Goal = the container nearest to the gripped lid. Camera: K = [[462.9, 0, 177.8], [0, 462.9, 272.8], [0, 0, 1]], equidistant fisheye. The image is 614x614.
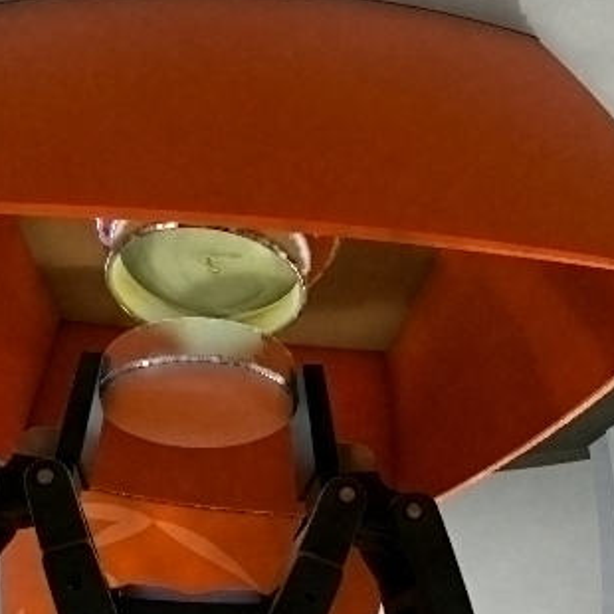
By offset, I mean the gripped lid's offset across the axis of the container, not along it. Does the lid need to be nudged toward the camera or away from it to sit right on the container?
Toward it

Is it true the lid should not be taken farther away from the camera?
Yes

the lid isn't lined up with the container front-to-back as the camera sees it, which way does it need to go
forward, toward the camera

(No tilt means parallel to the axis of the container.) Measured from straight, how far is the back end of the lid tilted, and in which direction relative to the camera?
5°, toward the camera

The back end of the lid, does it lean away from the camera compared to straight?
No

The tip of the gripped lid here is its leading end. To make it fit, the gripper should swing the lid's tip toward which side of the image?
Right
